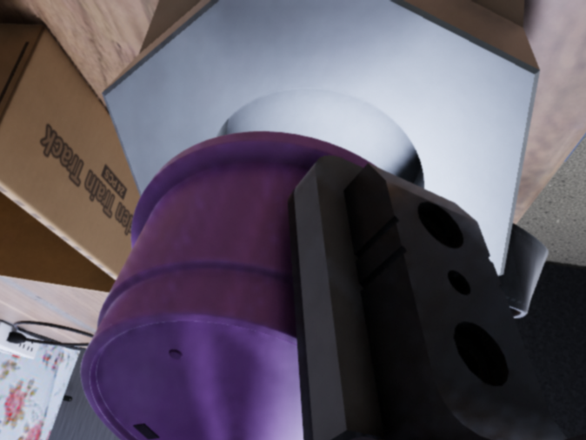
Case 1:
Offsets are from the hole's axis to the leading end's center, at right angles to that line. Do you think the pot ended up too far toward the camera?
Yes
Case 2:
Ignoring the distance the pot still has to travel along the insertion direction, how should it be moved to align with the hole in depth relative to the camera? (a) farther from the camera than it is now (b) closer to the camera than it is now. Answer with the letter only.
a
